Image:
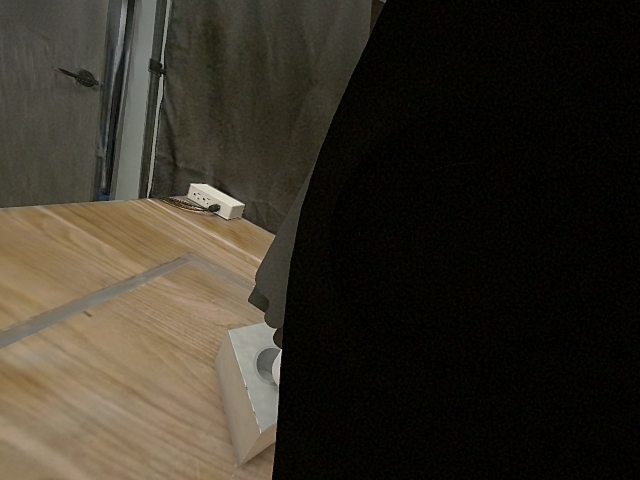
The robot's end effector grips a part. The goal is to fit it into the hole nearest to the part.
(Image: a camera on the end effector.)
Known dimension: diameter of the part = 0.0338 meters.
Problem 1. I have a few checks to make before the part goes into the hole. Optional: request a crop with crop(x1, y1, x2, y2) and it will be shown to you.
crop(250, 330, 370, 450)
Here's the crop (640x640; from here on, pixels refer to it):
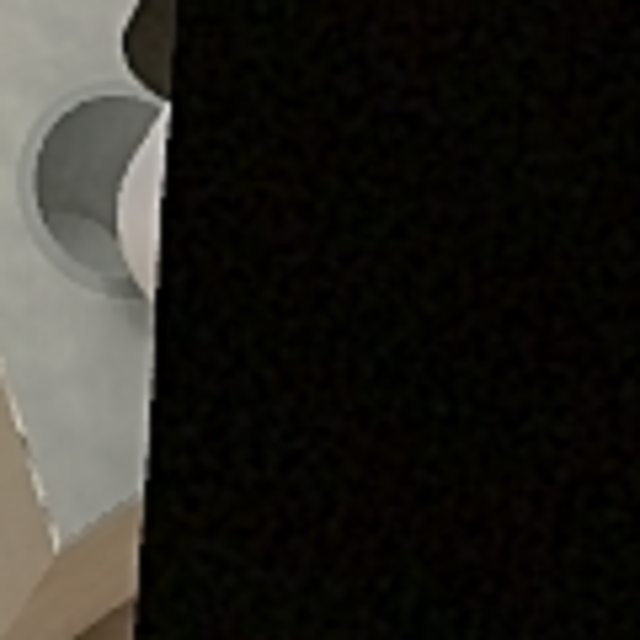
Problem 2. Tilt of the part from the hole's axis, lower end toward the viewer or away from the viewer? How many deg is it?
6° away
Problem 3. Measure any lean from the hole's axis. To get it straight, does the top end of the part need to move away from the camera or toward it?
Away
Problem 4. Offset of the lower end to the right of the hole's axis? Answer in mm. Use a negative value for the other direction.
17
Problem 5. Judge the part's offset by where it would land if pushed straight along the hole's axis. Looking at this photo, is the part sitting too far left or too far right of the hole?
It's sitting too far right.
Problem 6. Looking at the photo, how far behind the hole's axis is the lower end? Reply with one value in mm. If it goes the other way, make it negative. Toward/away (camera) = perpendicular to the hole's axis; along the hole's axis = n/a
-9
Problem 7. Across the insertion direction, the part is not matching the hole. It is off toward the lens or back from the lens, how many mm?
Toward the lens, 9 mm.
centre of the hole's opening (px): [125, 180]
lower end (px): [207, 218]
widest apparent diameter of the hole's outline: 188 px
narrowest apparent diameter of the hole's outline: 171 px
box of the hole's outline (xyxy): [34, 95, 210, 278]
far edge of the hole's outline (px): [169, 113]
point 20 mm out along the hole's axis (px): [164, 112]
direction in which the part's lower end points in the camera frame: [-0.44, 0.79, 0.42]
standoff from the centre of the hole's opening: 16 mm
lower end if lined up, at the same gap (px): [156, 126]
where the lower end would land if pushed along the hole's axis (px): [173, 273]
